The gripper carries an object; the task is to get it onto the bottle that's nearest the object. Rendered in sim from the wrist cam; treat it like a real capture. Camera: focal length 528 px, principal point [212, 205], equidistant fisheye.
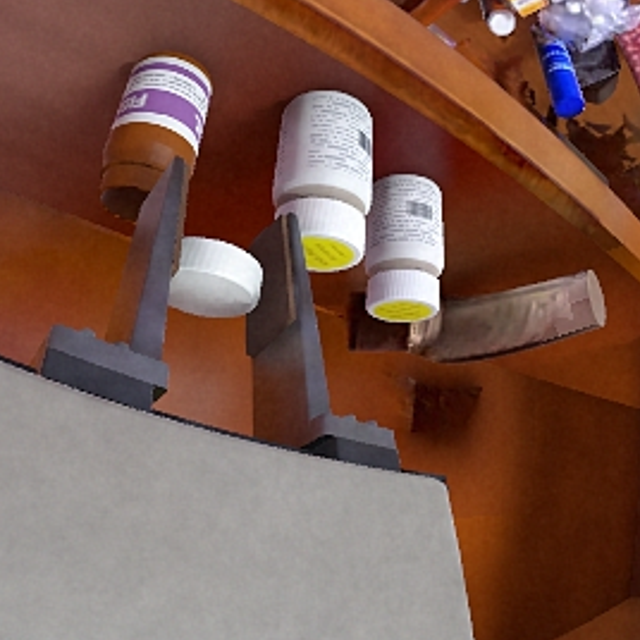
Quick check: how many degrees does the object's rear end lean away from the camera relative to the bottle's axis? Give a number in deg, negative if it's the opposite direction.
-6
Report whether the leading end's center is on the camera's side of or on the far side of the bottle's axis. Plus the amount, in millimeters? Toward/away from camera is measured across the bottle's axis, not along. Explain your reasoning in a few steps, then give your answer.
Leading end at [207, 267], bottle at [135, 206]
Gap along the axis ≈ 25.1 mm
Pushed straight on, it lands at [220, 202]
Its miss has a component of 22.9 px towards the camera
Scale that way ≈ 1.26 px/mm
Offset = 22.9 / 1.26 = 18.2 mm
Answer: Camera's side, 18.2 mm
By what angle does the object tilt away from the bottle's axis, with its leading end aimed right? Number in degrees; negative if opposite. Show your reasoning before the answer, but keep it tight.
Leading end at [207, 267]
10 mm back along its center line: [202, 293]
If it were straight, that would be at [202, 294]
The difference has a component of 0.7 px left
At about 3.04 px/mm, that's 0.7 / 3.04 = 0.2 mm
Its rear end leans asin(0.2 / 10) = 1° that way, so its leading end points right
Answer: 1
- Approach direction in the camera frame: [0.17, -0.86, 0.48]
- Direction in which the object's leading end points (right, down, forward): [0.18, -0.81, 0.56]
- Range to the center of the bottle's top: 20.4 cm
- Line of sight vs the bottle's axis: 63 degrees
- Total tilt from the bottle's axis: 6 degrees
